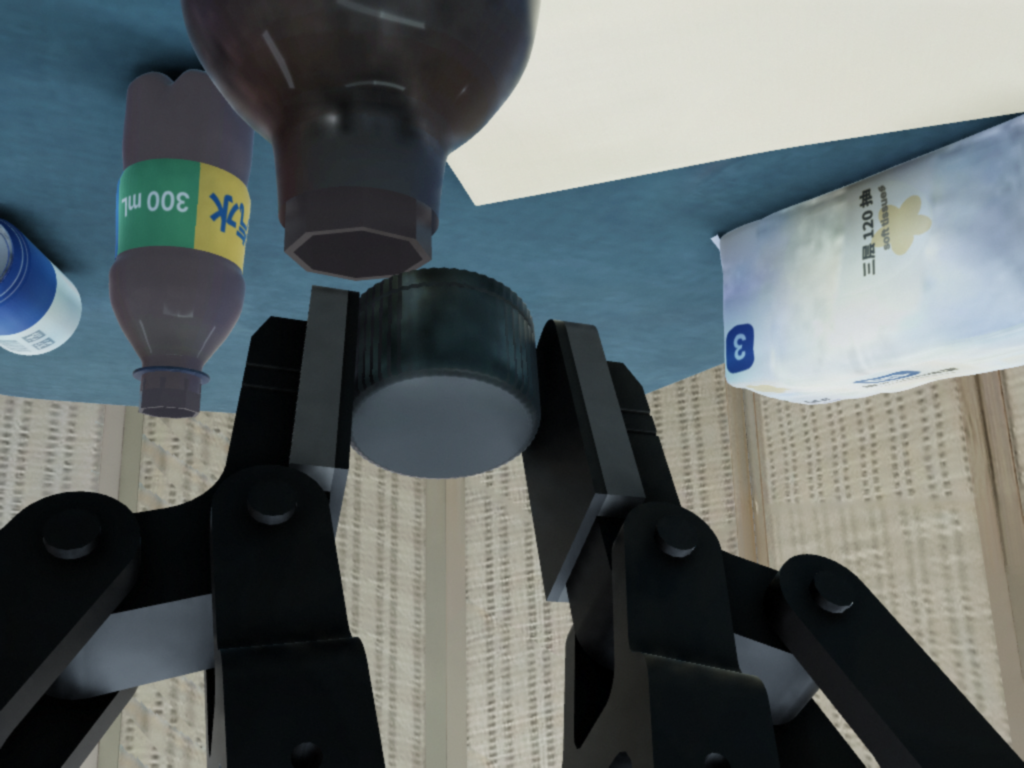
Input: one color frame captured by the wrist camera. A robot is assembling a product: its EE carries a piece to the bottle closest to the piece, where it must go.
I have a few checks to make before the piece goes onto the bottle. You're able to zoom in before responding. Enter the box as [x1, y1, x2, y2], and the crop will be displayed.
[170, 0, 780, 610]
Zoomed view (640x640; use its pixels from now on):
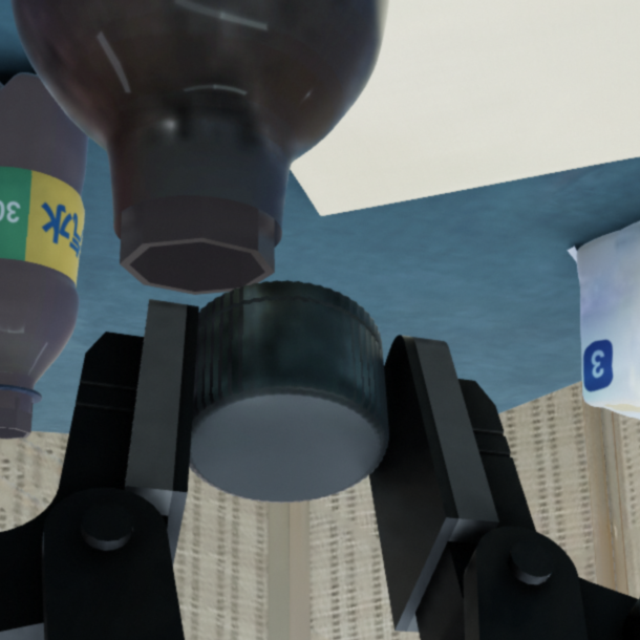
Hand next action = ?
Swing the piece's rear end 24° away from the camera, pivoting on its leading end. Shift the piece 14 mm left and 8 mm away from the camera. Then guide it straight on.
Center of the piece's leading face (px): (283, 349)
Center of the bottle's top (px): (197, 268)
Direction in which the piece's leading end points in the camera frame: [-0.06, -0.79, 0.61]
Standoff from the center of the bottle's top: 16 mm
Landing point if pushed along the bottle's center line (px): (283, 253)
